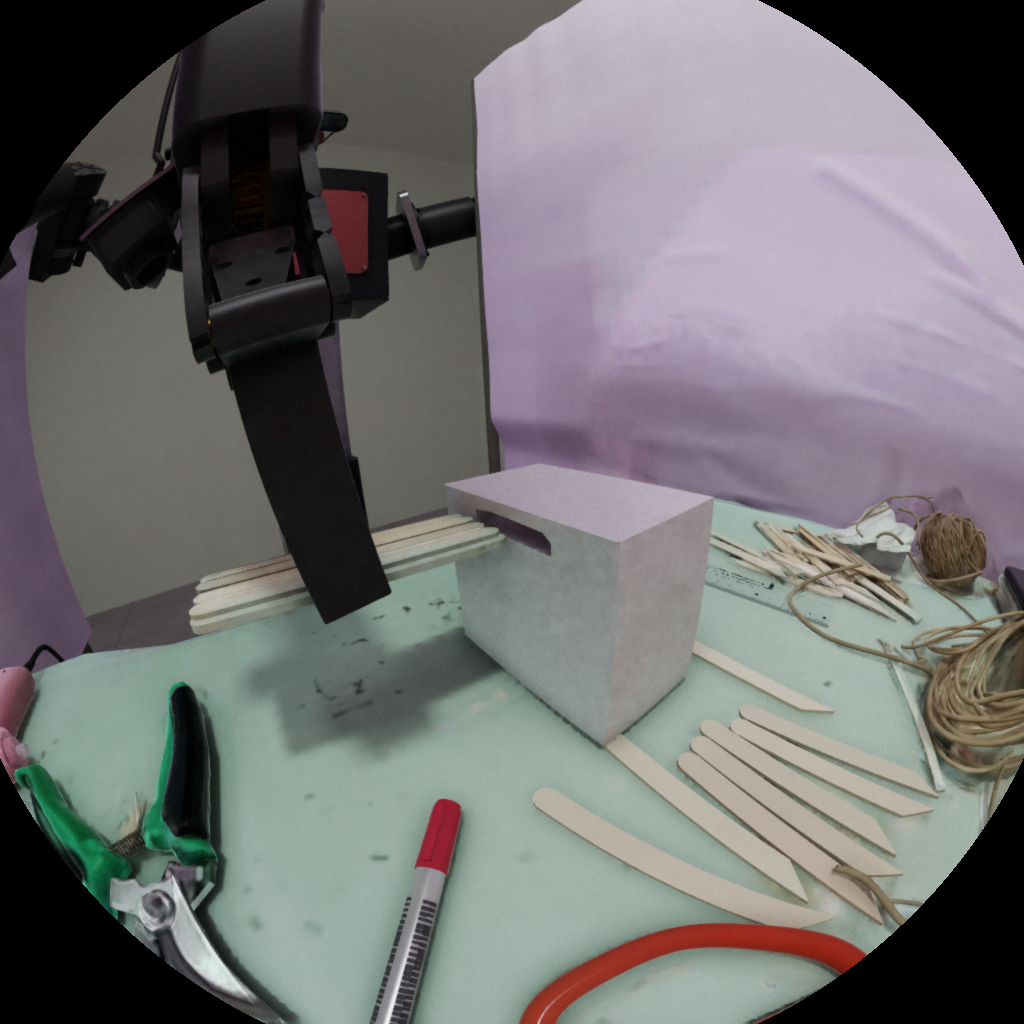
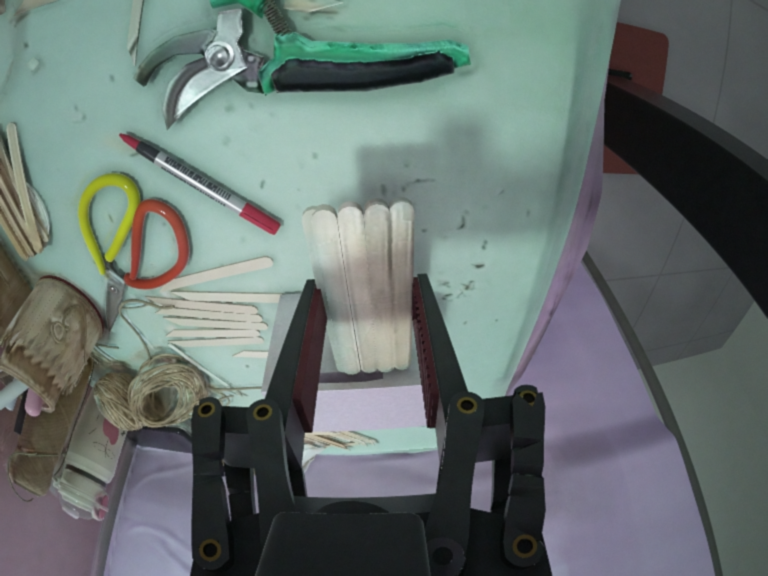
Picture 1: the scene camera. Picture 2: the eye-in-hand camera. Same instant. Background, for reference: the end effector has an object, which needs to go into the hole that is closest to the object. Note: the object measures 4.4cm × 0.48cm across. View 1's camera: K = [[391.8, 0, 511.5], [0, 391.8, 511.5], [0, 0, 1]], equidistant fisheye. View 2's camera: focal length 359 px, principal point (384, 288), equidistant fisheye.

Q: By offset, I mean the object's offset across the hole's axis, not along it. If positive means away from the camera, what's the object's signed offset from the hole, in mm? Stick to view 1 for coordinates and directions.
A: +18.4 mm
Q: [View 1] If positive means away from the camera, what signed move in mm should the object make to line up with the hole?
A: -18.4 mm
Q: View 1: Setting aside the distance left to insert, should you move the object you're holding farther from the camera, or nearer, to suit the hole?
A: Nearer
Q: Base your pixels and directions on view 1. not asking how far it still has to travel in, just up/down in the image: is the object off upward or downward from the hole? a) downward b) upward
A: b
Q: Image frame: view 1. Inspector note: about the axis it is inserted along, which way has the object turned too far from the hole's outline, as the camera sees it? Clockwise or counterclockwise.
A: counterclockwise
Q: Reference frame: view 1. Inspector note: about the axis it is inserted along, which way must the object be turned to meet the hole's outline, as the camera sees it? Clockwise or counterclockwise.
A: clockwise
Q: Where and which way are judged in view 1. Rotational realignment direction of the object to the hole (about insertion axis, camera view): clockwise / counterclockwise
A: clockwise
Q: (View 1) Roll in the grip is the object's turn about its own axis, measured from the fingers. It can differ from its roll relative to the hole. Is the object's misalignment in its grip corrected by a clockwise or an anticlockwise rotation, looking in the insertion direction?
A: Clockwise
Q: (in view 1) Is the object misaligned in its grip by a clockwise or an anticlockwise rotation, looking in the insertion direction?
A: Anticlockwise
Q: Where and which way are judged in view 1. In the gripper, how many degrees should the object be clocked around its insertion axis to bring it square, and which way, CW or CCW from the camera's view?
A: 3° CW
